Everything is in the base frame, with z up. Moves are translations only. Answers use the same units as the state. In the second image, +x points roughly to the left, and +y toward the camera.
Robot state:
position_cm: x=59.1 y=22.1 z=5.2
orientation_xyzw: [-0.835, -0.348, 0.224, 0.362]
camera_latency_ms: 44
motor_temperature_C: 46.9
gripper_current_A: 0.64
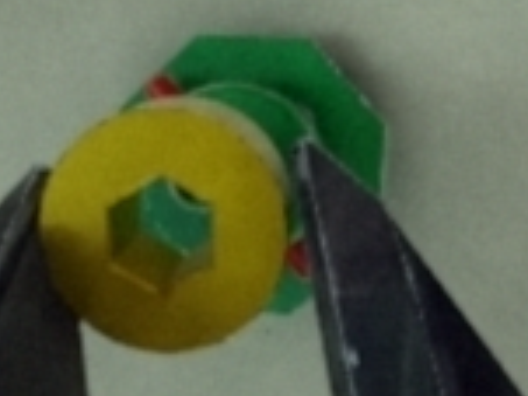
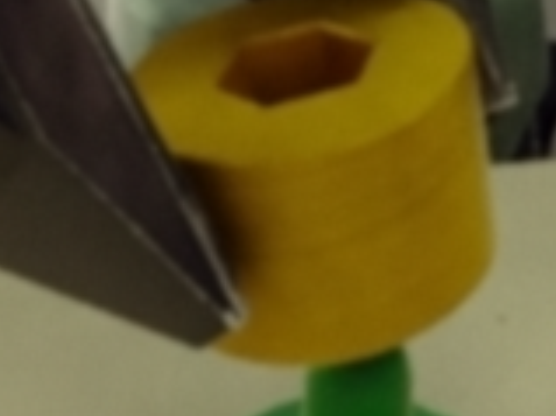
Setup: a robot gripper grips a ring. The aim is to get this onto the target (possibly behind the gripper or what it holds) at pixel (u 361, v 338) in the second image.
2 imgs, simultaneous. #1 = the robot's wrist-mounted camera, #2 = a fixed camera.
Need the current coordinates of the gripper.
x=59.1 y=22.1 z=5.2
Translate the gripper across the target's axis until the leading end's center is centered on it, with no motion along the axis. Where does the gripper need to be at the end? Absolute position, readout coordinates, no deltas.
x=58.9 y=22.3 z=5.2
